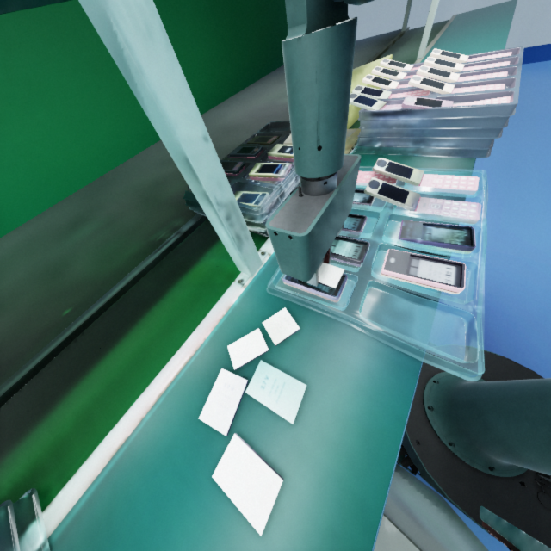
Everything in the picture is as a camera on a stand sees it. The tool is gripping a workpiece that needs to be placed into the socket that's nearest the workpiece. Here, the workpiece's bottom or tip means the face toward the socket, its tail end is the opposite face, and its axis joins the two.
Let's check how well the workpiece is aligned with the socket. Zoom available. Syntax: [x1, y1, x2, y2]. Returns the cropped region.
[270, 230, 370, 330]
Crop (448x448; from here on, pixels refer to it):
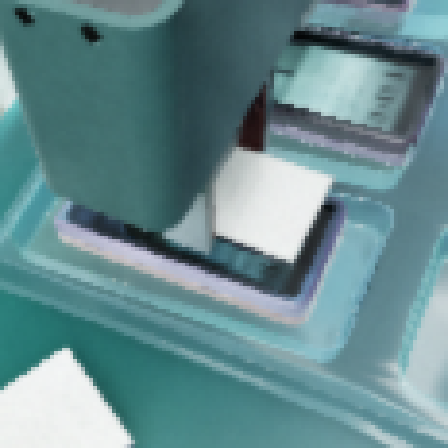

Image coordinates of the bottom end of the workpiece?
x=228, y=195

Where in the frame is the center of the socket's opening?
x=229, y=222

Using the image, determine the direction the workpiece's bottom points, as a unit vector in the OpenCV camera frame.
[0.20, 0.58, 0.79]

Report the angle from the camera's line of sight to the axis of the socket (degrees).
32°

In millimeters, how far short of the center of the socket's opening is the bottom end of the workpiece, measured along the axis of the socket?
Hard to tell at this size: probably 0 to 29 mm. A closer look would help.

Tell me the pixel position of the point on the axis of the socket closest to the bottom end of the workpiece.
x=229, y=210

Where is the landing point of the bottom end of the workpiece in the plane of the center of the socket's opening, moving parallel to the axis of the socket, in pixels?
x=228, y=207

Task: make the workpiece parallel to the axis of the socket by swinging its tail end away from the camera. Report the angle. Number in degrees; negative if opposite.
-1

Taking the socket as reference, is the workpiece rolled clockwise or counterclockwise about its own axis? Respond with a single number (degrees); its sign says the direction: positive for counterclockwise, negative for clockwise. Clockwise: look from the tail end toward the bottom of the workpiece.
-2

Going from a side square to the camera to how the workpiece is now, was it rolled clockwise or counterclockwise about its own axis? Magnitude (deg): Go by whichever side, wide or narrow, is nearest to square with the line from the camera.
clockwise, 23°

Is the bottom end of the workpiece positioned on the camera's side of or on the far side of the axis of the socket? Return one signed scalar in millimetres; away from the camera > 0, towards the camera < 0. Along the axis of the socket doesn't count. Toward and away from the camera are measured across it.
7.0

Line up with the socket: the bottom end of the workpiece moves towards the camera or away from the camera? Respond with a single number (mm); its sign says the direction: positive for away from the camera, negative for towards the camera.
-7.0
